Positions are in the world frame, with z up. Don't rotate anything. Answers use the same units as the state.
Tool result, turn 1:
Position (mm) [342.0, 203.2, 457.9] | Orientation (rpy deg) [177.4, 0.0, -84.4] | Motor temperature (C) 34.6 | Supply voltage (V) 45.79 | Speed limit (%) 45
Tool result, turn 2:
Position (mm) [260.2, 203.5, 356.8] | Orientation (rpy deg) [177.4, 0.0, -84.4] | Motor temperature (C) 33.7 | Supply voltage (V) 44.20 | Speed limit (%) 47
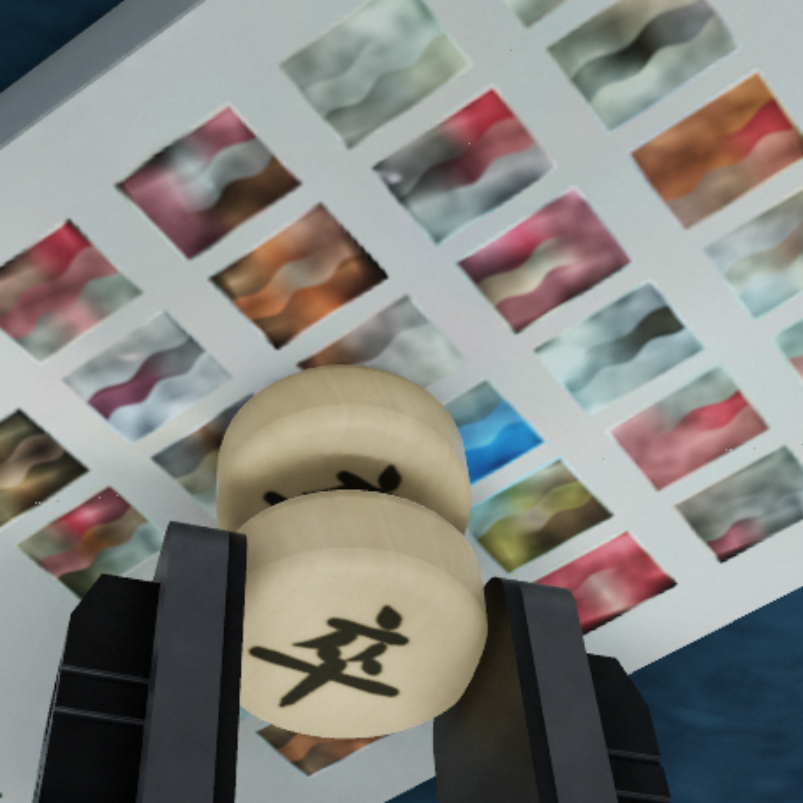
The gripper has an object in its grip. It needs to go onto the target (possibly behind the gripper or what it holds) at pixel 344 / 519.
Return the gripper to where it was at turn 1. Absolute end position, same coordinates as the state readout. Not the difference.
[342.0, 203.2, 457.9]

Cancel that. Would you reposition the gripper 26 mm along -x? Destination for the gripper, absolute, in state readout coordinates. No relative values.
[234.2, 203.5, 356.8]

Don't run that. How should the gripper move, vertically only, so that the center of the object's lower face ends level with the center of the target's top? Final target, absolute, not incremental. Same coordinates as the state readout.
[260.2, 203.5, 349.4]
